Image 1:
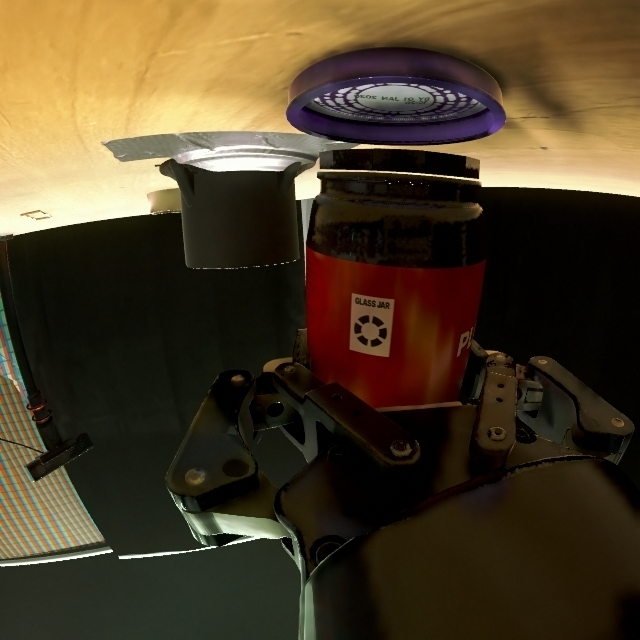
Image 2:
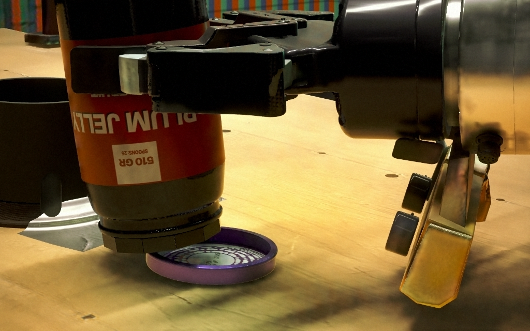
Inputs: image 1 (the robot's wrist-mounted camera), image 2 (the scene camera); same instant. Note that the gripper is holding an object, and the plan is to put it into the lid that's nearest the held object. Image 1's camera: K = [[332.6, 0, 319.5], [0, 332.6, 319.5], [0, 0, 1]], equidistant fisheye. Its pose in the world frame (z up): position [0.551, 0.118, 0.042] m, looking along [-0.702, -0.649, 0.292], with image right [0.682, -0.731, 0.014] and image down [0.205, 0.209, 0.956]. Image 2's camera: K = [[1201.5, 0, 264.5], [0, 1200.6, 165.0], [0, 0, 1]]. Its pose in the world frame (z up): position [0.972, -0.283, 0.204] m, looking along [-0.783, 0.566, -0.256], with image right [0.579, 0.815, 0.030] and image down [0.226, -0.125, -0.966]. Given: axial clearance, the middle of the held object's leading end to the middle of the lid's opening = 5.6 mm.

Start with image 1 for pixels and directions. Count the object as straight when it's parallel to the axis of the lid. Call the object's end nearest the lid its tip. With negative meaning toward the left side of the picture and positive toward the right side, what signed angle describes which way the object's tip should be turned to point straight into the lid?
-2°

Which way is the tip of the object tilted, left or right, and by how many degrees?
Right, 2 degrees
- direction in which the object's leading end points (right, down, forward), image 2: [0.11, 0.97, 0.22]
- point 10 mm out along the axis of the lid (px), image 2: (211,227)
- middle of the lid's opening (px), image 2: (211,246)
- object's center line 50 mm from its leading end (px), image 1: (394,277)
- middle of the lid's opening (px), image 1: (396,120)
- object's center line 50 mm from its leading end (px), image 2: (149,138)
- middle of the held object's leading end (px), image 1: (399,152)
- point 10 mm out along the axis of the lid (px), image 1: (396,150)

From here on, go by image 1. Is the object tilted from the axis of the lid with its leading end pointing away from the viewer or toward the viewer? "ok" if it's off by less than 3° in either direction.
toward

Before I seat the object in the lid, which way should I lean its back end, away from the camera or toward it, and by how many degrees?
Toward the camera, by 8 degrees.
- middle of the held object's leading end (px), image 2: (163,235)

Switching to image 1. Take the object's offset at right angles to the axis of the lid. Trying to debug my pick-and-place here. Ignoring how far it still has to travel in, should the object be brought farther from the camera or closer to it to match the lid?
Closer

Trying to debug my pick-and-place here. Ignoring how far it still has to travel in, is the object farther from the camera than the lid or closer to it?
Farther
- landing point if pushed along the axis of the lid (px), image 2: (163,246)

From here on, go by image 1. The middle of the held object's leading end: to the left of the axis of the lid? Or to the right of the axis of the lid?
right

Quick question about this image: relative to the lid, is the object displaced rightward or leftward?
It's displaced rightward.
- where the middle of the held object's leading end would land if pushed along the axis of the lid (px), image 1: (399,138)

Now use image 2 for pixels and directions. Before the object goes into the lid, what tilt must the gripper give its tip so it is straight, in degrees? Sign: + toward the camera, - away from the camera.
-3°

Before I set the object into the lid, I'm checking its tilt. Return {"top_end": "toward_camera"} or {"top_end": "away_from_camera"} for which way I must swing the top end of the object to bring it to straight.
{"top_end": "toward_camera"}
